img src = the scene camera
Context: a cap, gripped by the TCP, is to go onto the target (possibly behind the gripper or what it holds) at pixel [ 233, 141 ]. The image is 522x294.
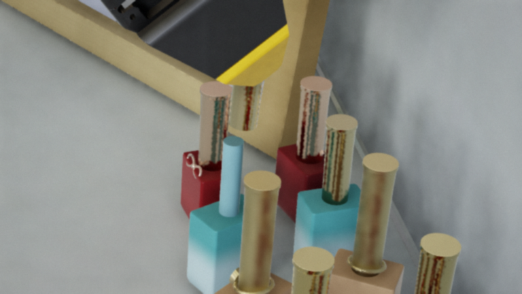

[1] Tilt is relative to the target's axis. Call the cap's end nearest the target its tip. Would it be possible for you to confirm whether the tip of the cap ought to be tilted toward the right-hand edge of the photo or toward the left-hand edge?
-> It ought to be tilted toward the right-hand edge.

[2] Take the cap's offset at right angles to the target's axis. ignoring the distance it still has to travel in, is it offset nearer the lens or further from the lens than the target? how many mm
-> nearer the lens, 2.8 mm

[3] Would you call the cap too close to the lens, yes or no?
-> Yes

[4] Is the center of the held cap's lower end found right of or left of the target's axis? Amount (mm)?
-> 3.5 mm right

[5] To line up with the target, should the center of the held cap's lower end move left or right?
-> Left

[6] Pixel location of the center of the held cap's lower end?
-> x=242, y=124

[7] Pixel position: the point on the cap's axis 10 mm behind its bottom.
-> x=245, y=104

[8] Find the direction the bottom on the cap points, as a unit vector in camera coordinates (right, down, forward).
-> [-0.11, 0.88, 0.47]

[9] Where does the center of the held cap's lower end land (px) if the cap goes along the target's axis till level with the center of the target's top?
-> x=241, y=144

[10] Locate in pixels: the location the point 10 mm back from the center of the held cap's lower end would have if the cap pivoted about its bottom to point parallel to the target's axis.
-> x=244, y=104

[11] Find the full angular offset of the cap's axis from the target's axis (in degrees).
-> 3
